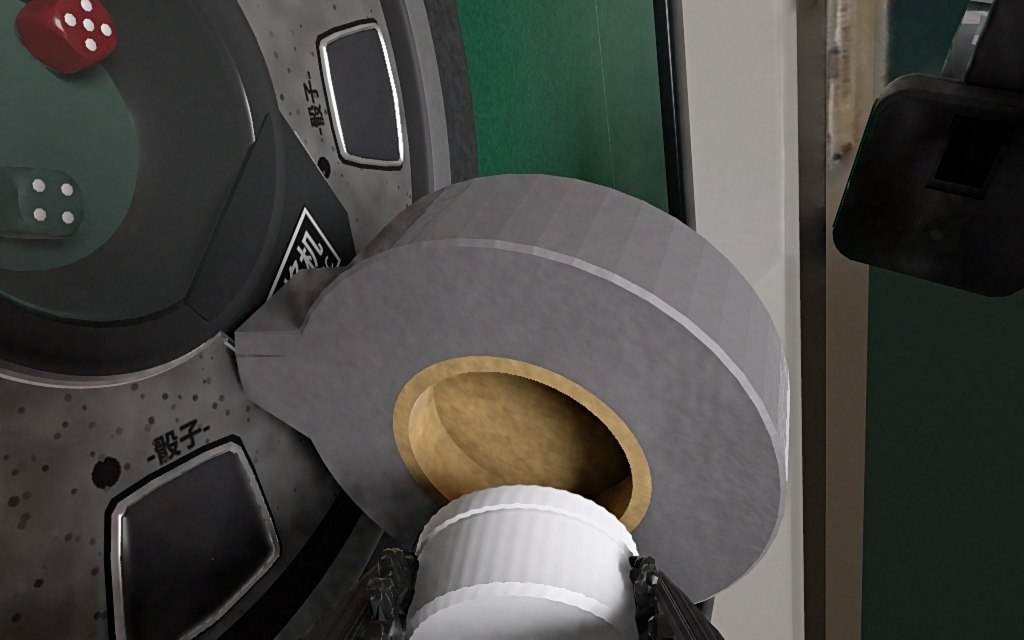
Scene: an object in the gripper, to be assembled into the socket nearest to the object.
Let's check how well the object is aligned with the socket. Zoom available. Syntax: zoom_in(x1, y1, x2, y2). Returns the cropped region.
zoom_in(310, 220, 730, 640)
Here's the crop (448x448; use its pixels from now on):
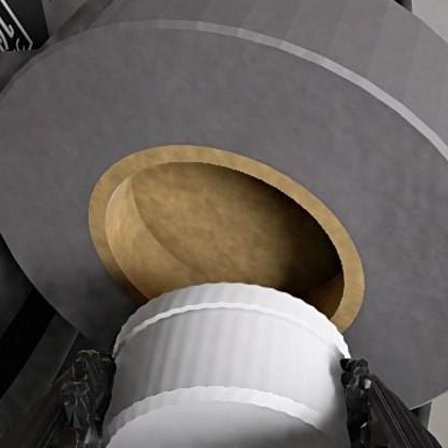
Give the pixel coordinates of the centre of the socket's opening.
(219, 259)
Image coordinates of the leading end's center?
(231, 362)
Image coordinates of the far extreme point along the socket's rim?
(194, 327)
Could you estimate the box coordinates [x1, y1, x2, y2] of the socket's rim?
[104, 161, 343, 343]
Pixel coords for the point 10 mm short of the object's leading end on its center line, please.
(227, 431)
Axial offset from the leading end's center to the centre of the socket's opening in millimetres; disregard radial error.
9.2 mm
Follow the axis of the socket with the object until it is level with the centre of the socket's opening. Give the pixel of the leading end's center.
(251, 308)
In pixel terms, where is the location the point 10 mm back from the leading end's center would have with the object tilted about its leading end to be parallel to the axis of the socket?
(206, 430)
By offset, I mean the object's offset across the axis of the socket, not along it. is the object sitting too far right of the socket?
yes
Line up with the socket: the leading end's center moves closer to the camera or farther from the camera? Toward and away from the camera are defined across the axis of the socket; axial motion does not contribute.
closer
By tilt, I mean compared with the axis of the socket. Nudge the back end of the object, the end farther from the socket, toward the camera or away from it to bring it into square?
Away from it
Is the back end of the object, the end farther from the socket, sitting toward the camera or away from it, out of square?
Toward the camera
